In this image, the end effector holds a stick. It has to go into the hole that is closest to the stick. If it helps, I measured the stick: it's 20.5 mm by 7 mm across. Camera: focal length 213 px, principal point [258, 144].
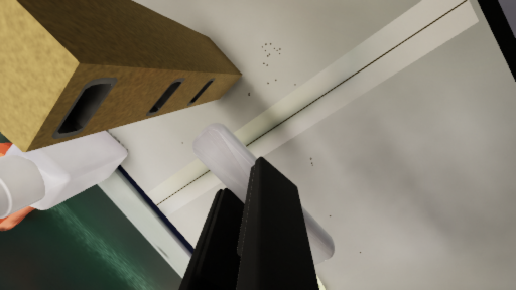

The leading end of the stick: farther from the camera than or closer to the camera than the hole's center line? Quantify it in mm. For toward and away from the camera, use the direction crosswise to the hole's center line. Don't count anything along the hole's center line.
12 mm closer

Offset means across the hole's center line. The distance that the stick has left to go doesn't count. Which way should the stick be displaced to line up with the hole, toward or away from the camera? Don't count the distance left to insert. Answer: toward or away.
away

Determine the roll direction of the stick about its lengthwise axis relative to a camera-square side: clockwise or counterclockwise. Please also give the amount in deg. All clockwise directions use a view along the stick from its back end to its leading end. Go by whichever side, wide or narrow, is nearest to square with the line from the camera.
32 degrees counterclockwise

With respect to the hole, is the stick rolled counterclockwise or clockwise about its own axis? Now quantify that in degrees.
5 degrees counterclockwise
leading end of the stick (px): [201, 131]
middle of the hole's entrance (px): [165, 97]
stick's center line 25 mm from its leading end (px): [238, 170]
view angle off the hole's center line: 72 degrees
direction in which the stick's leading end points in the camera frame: [-0.68, -0.72, -0.12]
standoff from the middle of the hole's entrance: 26 mm
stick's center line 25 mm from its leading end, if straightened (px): [238, 170]
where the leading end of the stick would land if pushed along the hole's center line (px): [160, 89]
